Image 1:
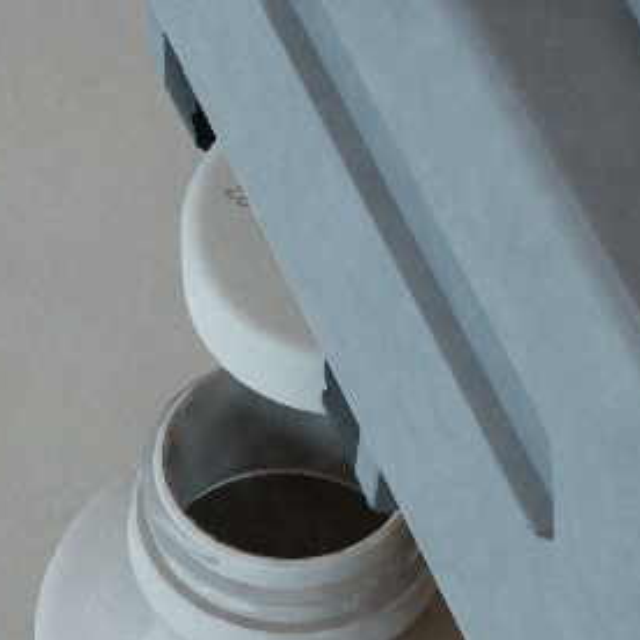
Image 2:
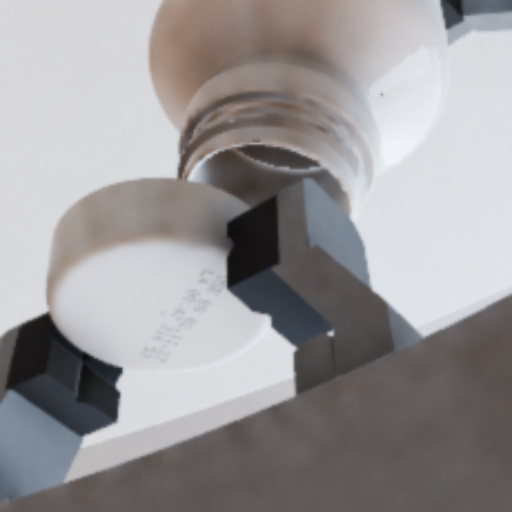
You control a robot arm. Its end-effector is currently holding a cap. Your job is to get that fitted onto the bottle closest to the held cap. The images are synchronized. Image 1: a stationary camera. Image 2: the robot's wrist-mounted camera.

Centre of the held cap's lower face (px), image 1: (344, 269)
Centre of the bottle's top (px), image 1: (289, 455)
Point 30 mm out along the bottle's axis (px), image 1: (295, 299)
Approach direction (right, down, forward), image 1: [0.06, 0.58, 0.81]
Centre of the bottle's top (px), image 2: (267, 204)
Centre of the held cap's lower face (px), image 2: (162, 255)
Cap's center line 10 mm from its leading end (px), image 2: (161, 299)
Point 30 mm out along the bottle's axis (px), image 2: (238, 332)
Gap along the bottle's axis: 18.0 mm
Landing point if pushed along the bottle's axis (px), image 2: (185, 183)
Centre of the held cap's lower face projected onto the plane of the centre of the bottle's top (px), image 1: (339, 362)
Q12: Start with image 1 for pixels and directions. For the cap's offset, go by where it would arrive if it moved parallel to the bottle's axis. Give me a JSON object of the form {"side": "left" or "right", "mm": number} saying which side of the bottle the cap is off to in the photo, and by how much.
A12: {"side": "right", "mm": 5.6}
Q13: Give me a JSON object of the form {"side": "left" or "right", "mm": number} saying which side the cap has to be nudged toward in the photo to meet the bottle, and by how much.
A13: {"side": "left", "mm": 5.6}
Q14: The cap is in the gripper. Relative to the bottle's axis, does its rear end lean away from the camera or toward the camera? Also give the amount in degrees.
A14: Toward, 13°
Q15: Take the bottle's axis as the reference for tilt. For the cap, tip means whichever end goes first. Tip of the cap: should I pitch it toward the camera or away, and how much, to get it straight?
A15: Toward, 13°
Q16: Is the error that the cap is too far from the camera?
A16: Yes
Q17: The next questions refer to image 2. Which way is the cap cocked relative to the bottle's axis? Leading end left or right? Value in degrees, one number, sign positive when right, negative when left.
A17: -12
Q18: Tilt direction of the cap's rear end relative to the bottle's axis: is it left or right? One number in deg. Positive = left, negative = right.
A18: -12
